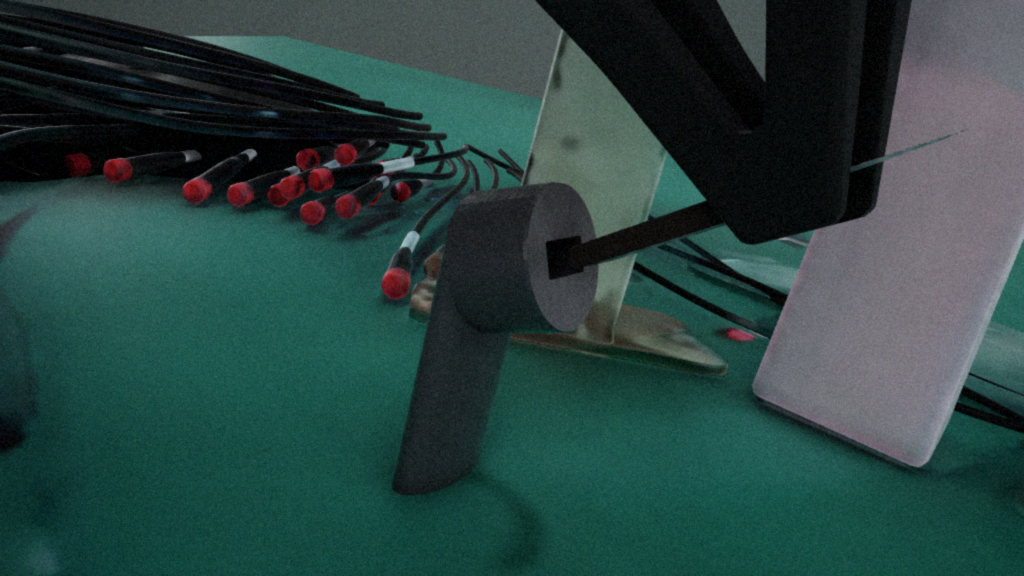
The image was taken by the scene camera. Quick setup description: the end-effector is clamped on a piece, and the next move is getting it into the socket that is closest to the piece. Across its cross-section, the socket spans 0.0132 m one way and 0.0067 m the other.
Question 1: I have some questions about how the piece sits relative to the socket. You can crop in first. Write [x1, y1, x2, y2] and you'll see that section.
[460, 110, 740, 390]
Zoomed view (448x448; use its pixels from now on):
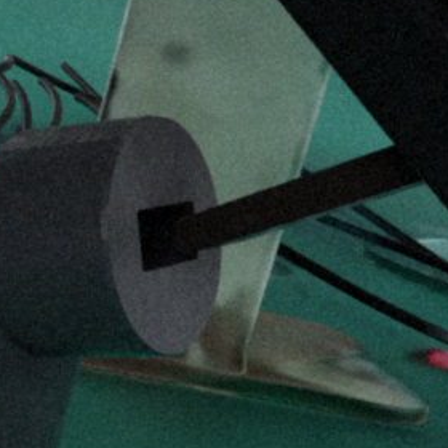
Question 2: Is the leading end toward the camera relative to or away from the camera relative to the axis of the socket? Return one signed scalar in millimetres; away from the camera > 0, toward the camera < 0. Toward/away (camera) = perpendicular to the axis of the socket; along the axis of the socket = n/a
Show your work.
Leading end at [201, 233], socket at [168, 235]
Gap along the axis ≈ 3.8 mm
Pushed straight in, it lands at [170, 235]
Its miss has a component of 2.0 px away from the camera
Scale that way ≈ 4.26 px/mm
Offset = 2.0 / 4.26 = 0.5 mm
So: 0.5
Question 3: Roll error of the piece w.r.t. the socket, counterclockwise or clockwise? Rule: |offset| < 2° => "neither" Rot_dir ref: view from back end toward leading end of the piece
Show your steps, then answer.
Across its leading end, its midline runs from [196, 216] to [206, 250]
Matched to the socket, that would run from [196, 216] to [206, 250]
So it's rolled about 0°
So: neither
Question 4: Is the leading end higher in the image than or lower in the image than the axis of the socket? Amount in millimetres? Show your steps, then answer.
Leading end at [201, 233], socket at [168, 235]
Gap along the axis ≈ 3.8 mm
Pushed straight in, it lands at [170, 235]
Its miss has a component of 0.3 px down in the image
Scale that way ≈ 8.98 px/mm
Offset = 0.3 / 8.98 = 0.0 mm
So: 0.0 mm
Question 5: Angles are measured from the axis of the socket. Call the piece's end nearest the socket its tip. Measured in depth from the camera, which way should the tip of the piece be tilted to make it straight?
Toward the camera
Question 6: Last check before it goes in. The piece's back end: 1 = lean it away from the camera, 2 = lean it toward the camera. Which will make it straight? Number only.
1
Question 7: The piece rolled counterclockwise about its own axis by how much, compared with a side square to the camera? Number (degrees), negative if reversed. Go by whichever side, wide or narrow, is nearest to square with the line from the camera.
-3
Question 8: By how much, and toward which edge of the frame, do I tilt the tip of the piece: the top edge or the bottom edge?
11° toward the top edge
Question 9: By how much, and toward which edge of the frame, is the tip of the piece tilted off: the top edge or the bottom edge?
11° toward the bottom edge
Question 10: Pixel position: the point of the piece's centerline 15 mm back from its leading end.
[312, 197]
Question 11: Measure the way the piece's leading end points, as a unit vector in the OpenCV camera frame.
[-0.69, 0.22, 0.68]
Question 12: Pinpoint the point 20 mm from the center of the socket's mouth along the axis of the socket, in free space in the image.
[339, 224]
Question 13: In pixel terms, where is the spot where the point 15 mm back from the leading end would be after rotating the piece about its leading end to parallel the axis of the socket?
[330, 225]
